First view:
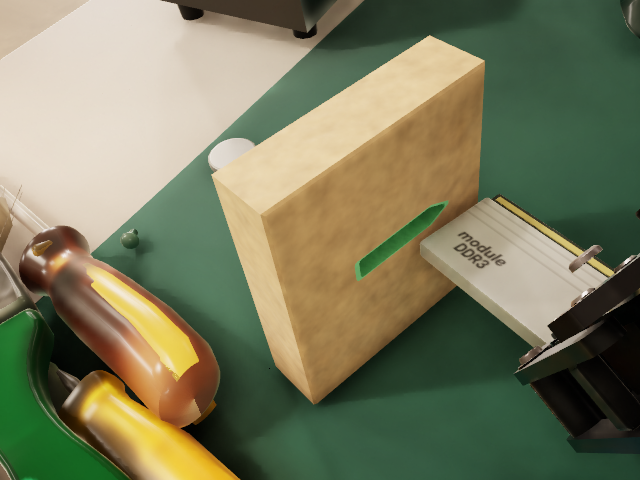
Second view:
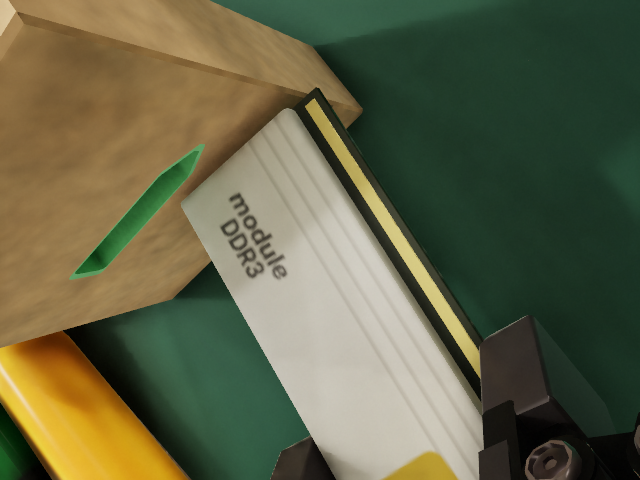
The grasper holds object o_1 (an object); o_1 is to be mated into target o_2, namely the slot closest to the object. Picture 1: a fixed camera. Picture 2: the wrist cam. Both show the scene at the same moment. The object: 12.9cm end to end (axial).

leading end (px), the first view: (460, 221)
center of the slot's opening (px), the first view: (403, 236)
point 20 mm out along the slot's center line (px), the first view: (460, 276)
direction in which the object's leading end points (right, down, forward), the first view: [-0.58, -0.53, 0.62]
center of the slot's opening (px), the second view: (139, 215)
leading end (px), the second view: (248, 148)
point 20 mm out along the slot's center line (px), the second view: (205, 314)
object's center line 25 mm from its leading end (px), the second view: (328, 279)
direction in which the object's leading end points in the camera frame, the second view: [-0.51, -0.84, 0.19]
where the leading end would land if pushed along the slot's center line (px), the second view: (240, 137)
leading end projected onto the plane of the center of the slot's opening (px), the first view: (453, 216)
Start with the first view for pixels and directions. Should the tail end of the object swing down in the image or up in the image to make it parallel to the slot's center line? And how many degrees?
3° up
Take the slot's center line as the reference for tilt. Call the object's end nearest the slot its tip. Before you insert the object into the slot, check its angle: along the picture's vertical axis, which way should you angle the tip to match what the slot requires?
Down
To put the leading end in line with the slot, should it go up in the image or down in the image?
down
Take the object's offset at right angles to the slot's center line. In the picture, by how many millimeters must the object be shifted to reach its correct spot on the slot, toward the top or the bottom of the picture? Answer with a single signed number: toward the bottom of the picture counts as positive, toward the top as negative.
+12.1 mm
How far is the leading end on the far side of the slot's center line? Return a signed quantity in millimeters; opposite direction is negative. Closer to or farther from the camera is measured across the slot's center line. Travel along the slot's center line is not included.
17.3
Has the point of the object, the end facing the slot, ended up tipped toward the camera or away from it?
Away from it
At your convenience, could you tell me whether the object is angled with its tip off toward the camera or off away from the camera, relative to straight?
Away
